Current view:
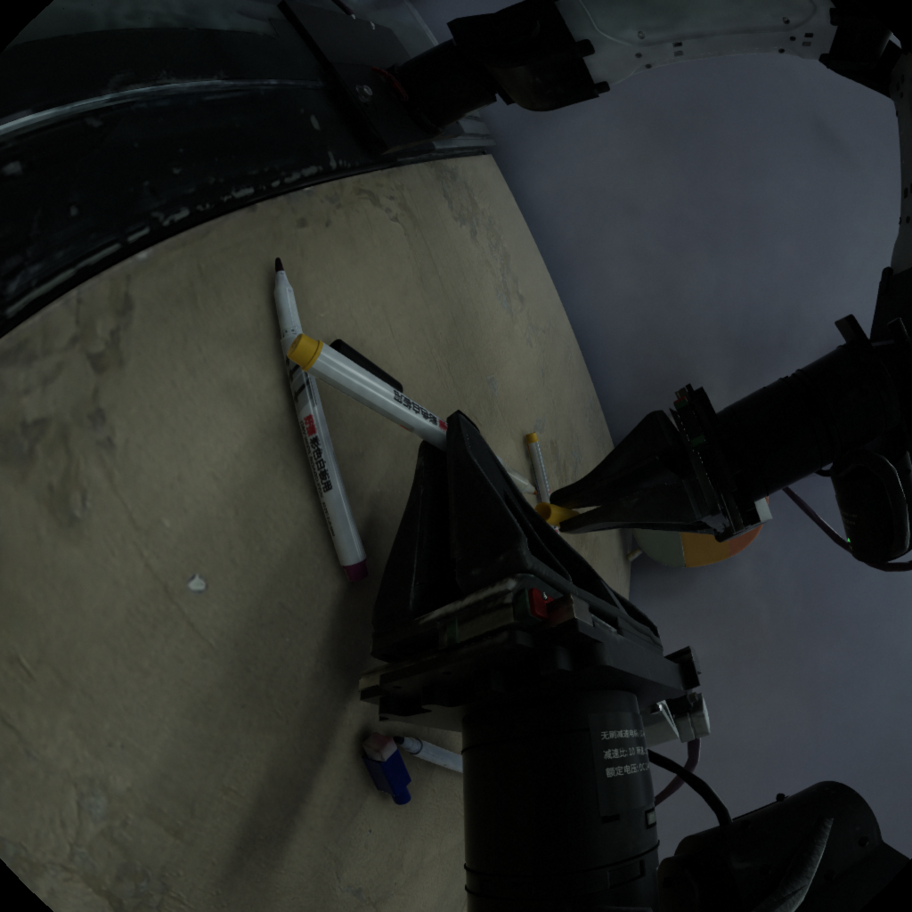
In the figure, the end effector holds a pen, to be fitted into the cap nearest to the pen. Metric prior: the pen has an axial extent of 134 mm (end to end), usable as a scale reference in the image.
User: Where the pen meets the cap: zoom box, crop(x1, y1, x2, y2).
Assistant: crop(470, 460, 570, 560)
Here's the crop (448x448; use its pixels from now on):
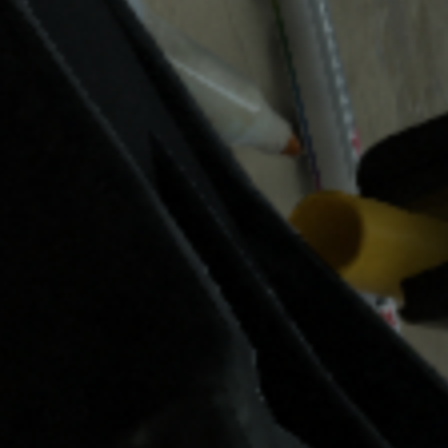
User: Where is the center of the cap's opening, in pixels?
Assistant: [324, 234]
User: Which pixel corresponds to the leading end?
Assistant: [297, 151]
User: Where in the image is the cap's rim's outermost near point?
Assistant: [358, 245]
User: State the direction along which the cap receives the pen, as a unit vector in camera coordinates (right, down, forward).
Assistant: [0.63, 0.23, 0.74]
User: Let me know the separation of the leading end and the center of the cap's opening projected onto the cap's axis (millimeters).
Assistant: 13.3
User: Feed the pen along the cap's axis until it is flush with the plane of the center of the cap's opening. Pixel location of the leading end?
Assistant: [351, 169]
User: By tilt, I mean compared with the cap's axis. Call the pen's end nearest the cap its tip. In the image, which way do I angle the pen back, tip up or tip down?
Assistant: Tip up
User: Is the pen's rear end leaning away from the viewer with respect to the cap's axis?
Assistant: Yes
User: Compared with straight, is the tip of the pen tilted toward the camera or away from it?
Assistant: The tip is tilted 8° toward the camera.
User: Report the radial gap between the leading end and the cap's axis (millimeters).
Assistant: 8.2
